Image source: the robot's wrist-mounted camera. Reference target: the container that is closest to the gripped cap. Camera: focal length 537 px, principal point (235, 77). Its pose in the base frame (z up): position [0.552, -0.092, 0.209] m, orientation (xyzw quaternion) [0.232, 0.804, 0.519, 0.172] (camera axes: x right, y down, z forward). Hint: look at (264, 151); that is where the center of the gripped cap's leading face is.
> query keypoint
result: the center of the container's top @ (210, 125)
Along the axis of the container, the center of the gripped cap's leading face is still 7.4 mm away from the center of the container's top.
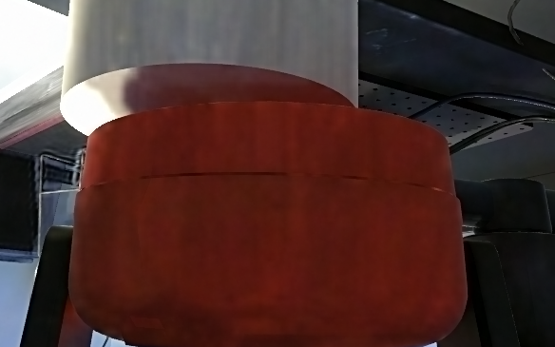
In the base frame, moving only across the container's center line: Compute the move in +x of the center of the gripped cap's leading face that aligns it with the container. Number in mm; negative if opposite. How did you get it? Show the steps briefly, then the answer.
Move right ≈ -12.0 mm, along [-0.83, 0.56, 0.00]
Move away from the camera ≈ 6.2 mm, along [0.56, 0.83, 0.00]
x: -12.0 × -0.83 + 6.2 × 0.56 = 13.4 mm
So: +13.4
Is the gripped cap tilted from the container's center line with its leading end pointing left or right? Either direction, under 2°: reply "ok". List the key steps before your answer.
Leading end at (264, 151)
30 mm back along its center line: (264, 307)
If it were straight, that would be at (262, 307)
The difference has a component of 2.1 px right
At about 5.29 px/mm, that's 2.1 / 5.29 = 0.4 mm
Its back end leans asin(0.4 / 30) = 1° that way, so its leading end points left
So: ok
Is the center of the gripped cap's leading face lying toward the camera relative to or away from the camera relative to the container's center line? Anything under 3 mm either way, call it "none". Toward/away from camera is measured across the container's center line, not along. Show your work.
Leading end at (264, 151), container at (210, 125)
Gap along the axis ≈ 7.4 mm
Pushed straight on, it lands at (265, 118)
Its miss has a component of 9.2 px toward the camera
Scale that way ≈ 1.47 px/mm
Offset = 9.2 / 1.47 = 6.3 mm
So: Toward
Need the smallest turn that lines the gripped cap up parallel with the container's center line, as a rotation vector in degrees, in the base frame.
[4, -1, 0]
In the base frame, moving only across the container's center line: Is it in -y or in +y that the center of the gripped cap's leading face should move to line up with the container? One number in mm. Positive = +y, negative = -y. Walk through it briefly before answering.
Move right ≈ -12.0 mm, along [-0.83, 0.56, 0.00]
Move away from the camera ≈ 6.2 mm, along [0.56, 0.83, 0.00]
y: -12.0 × 0.56 + 6.2 × 0.83 = -1.6 mm
So: -1.6
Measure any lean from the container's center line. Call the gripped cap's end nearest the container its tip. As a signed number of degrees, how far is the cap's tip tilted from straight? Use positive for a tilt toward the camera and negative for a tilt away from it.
+4°
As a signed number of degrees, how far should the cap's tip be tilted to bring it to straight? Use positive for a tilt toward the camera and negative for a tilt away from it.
-4°
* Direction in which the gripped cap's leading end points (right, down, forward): [0.02, -0.94, 0.34]
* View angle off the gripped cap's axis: 78°
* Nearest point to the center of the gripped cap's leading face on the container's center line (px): (208, 157)
